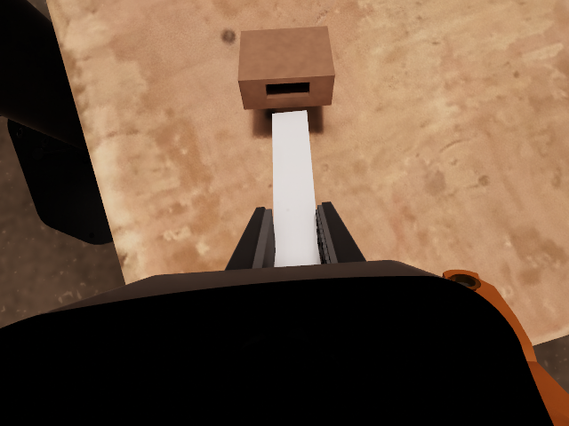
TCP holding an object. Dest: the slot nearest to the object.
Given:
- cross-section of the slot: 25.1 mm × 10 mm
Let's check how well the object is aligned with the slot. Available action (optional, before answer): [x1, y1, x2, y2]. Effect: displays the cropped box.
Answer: [220, 30, 430, 240]
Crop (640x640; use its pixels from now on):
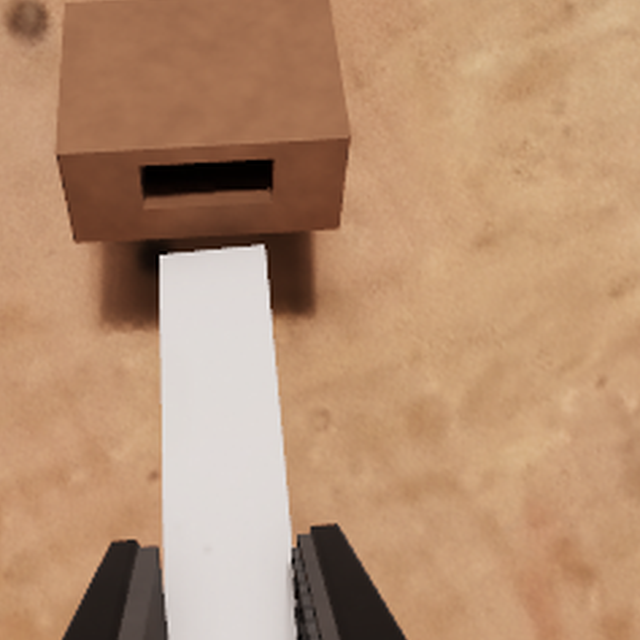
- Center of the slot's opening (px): (207, 184)
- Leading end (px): (213, 261)
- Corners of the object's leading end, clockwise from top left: (159, 255), (264, 244), (265, 267), (163, 277)
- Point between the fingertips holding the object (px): (229, 604)
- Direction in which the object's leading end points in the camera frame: [-0.03, -0.88, 0.48]
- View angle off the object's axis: 43.5°
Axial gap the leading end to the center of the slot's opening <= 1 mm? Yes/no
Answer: No
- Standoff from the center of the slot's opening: 4.5 mm
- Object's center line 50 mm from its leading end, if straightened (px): (223, 470)
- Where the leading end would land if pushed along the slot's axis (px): (212, 245)
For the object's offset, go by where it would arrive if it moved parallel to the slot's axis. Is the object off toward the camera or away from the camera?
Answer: away from the camera
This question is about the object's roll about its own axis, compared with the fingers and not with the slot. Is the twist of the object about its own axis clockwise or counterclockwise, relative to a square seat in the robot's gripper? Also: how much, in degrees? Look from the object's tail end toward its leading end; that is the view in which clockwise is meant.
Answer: Counterclockwise, 1.1°
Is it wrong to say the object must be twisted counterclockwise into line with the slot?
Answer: Yes
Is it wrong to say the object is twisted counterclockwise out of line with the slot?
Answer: No
